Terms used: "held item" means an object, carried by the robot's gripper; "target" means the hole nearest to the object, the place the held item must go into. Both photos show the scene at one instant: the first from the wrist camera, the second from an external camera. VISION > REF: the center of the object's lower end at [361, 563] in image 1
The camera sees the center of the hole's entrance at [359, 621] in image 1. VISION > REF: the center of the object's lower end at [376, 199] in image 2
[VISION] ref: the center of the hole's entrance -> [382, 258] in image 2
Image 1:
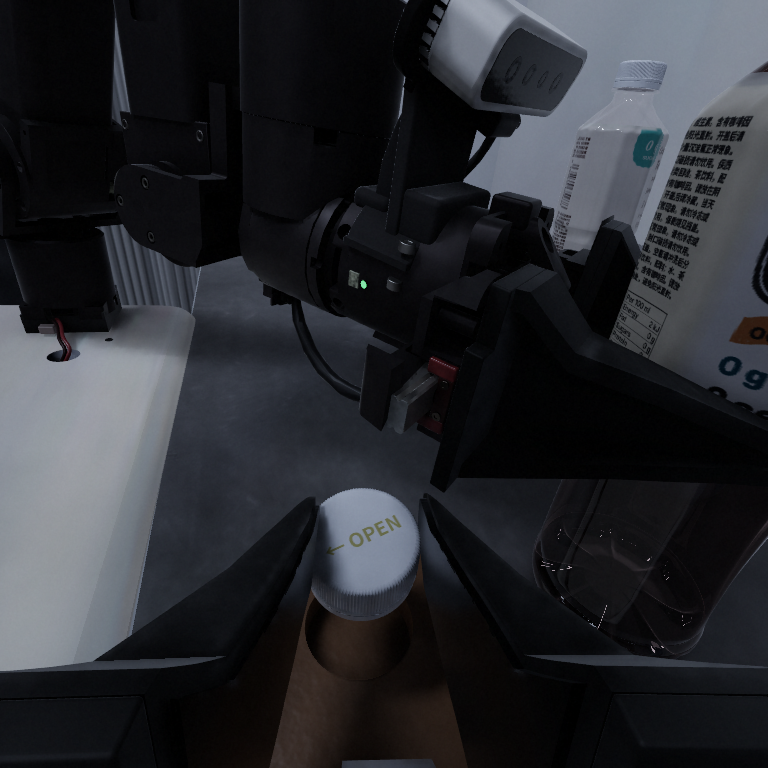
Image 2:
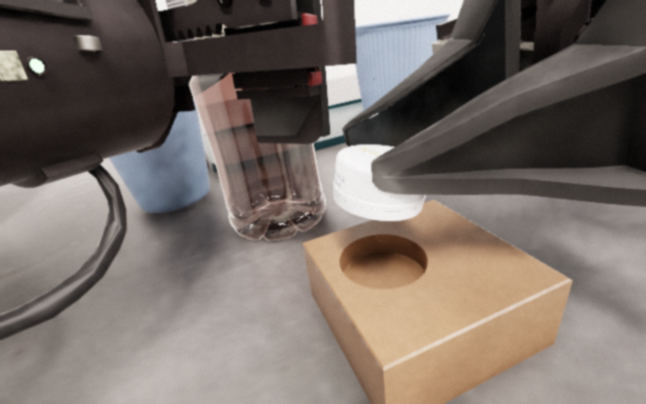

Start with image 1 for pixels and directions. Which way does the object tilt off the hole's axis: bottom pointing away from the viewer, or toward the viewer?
away
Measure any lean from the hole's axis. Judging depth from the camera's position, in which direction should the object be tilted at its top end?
Away from the camera's position
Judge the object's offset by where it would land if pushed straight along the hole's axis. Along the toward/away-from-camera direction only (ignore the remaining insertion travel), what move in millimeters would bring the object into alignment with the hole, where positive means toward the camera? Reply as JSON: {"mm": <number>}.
{"mm": 1}
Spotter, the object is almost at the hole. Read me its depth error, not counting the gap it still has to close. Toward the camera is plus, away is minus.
-1 mm
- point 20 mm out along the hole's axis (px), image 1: [362, 579]
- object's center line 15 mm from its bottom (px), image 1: [363, 535]
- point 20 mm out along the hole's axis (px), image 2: [380, 212]
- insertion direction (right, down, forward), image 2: [0.13, 0.88, 0.46]
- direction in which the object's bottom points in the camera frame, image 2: [-0.07, 0.90, 0.44]
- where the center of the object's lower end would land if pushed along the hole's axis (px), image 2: [380, 260]
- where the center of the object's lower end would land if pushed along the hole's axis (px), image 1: [357, 618]
